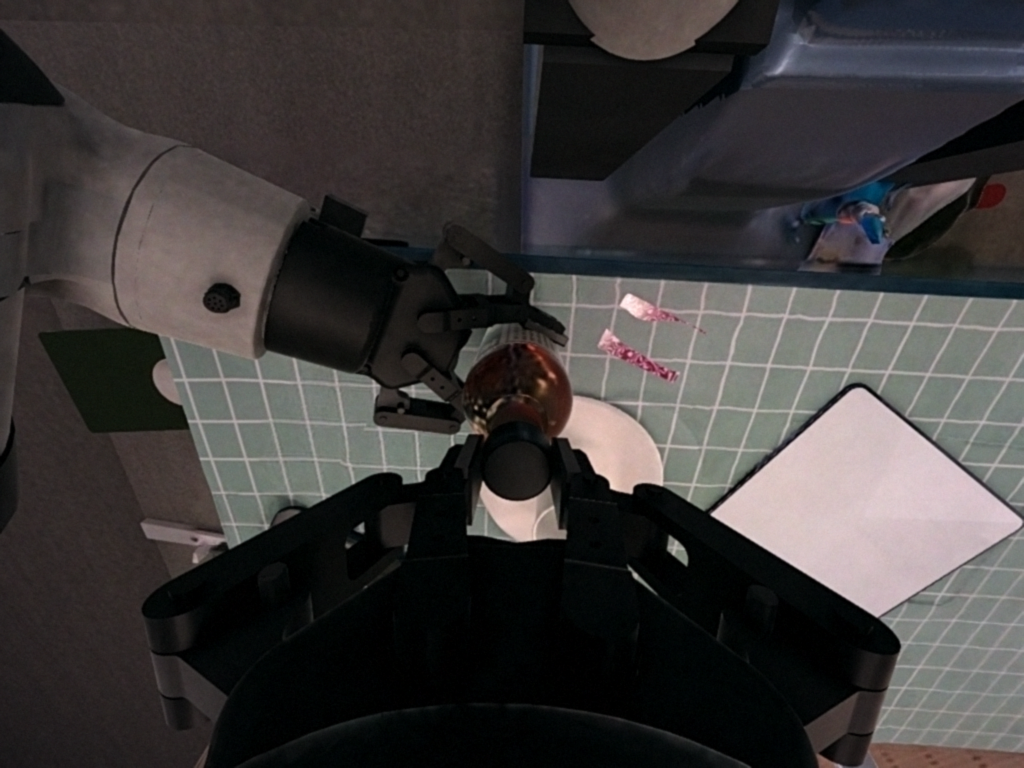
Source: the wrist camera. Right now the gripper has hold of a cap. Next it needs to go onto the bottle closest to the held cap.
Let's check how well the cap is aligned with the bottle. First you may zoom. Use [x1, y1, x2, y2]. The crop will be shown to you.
[470, 400, 600, 530]
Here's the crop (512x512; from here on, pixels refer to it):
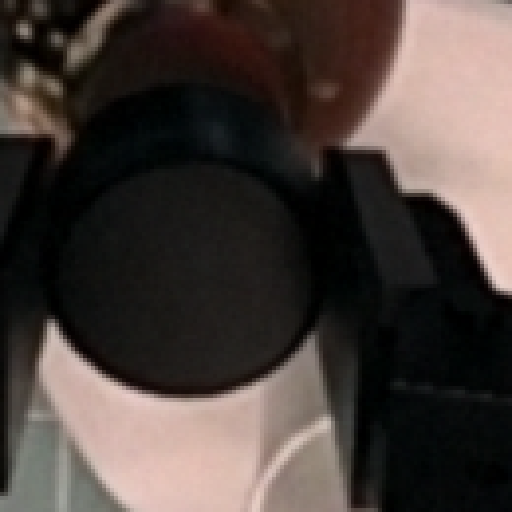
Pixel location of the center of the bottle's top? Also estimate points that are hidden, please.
(182, 152)
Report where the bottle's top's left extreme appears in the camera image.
(73, 149)
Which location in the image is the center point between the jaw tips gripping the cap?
(185, 245)
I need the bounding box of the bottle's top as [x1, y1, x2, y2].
[74, 54, 291, 245]
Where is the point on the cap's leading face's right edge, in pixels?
(319, 208)
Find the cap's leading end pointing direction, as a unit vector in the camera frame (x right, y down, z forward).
[0.02, -0.30, 0.95]
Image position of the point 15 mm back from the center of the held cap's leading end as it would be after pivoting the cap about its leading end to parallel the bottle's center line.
(183, 282)
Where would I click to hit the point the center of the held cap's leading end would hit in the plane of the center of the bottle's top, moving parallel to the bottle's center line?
(185, 189)
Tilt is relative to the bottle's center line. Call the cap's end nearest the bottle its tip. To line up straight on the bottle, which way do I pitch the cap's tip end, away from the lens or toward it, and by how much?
Toward the lens, 4°
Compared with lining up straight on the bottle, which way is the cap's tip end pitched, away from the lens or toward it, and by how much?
Away from the lens, 4°
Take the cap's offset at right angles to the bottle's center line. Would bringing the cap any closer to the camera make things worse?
No
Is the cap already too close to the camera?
No
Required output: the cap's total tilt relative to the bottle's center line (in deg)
4 degrees
